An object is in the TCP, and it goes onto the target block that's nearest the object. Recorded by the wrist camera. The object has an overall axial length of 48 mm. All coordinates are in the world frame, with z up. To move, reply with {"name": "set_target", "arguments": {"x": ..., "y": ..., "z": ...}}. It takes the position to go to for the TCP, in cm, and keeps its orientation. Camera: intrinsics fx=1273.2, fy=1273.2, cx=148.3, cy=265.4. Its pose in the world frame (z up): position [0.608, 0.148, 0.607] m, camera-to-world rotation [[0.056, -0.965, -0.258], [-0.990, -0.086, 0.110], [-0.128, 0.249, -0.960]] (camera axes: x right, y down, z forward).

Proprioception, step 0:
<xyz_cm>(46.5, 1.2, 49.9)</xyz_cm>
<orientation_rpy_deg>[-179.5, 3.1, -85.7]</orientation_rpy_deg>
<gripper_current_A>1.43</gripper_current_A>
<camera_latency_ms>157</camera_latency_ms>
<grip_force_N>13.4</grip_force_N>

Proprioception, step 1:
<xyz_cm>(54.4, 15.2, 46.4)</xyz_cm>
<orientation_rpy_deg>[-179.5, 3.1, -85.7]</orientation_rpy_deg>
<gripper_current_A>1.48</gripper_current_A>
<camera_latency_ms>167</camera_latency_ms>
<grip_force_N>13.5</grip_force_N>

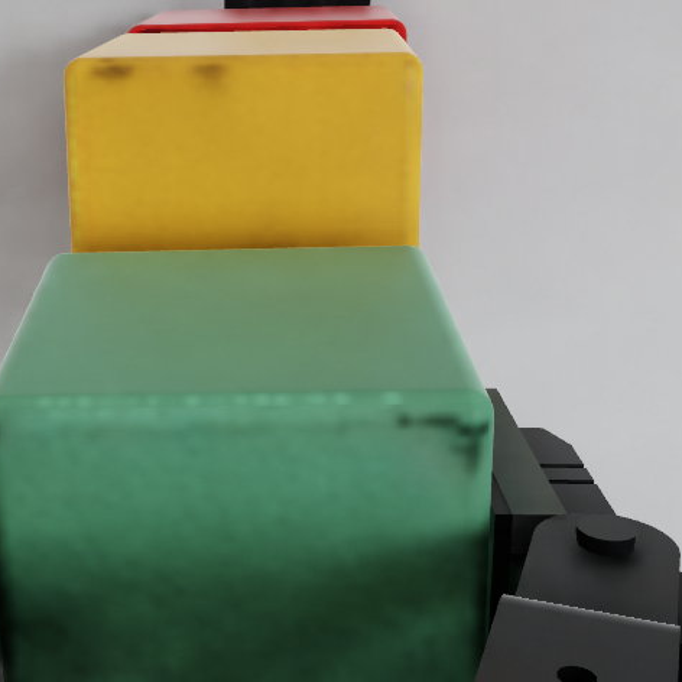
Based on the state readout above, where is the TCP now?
(54.4, 15.2, 46.4)
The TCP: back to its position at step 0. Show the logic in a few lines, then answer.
Now at (54.4, 15.2, 46.4)
Move by (-7.9, -14.0, 3.5)
x: 54.4 - 7.9 = 46.5
y: 15.2 - 14.0 = 1.2
z: 46.4 + 3.5 = 49.9
=> {"name": "set_target", "arguments": {"x": 46.5, "y": 1.2, "z": 49.9}}
